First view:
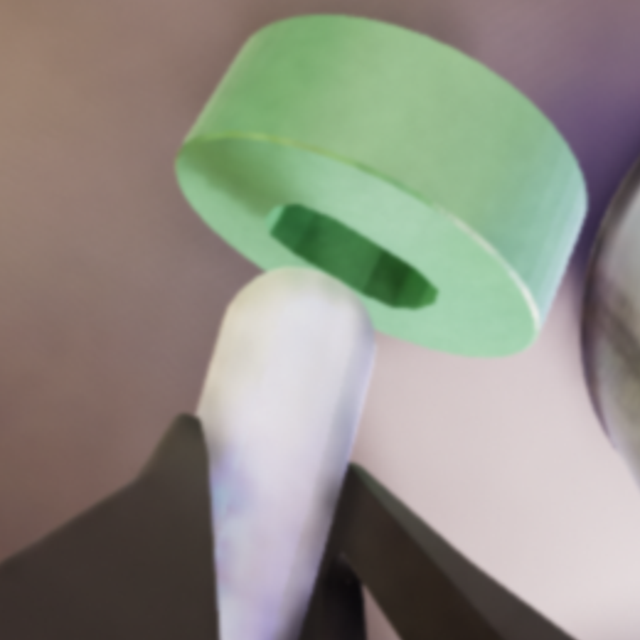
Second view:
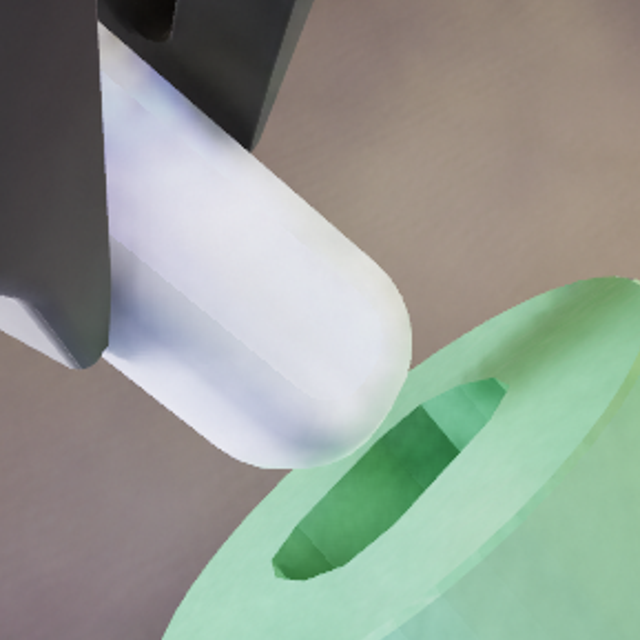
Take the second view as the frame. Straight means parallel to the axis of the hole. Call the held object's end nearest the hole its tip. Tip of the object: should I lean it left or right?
Left.

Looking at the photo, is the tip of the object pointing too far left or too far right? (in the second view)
It's pointing too far right.

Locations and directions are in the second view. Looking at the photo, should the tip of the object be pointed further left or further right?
It should be pointed further left.

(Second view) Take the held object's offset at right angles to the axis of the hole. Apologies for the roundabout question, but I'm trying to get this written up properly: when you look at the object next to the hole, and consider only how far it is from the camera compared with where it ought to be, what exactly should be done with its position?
Move it closer to the camera

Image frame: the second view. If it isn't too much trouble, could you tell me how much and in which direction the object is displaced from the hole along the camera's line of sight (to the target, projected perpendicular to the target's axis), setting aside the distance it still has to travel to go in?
2.4 mm away from the camera

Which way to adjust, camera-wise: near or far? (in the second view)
Near.

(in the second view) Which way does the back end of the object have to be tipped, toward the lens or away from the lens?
Away from the lens

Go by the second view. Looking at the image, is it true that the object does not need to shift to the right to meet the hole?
Yes

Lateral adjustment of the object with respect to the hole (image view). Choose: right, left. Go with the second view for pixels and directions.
Left
